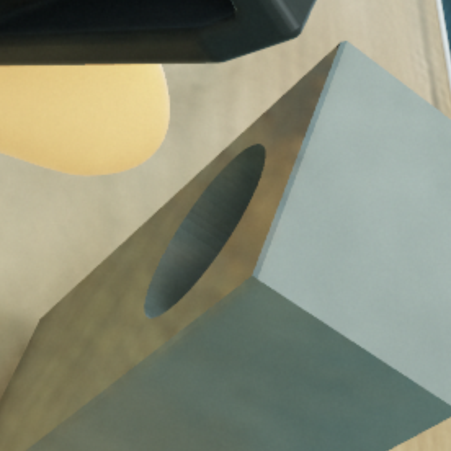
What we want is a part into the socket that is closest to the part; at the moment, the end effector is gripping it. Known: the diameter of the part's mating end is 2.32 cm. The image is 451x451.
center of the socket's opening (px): (203, 230)
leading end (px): (156, 148)
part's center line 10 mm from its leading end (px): (95, 102)
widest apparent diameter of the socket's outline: 206 px
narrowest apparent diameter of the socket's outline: 48 px
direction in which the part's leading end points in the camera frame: [0.73, 0.56, 0.39]

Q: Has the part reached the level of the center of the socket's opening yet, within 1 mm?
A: no
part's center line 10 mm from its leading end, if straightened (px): (92, 105)
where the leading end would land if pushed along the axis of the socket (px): (228, 197)
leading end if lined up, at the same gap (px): (132, 182)

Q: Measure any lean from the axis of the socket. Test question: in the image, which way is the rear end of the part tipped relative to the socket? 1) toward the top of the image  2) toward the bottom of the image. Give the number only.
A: 1
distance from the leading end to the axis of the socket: 5.7 mm
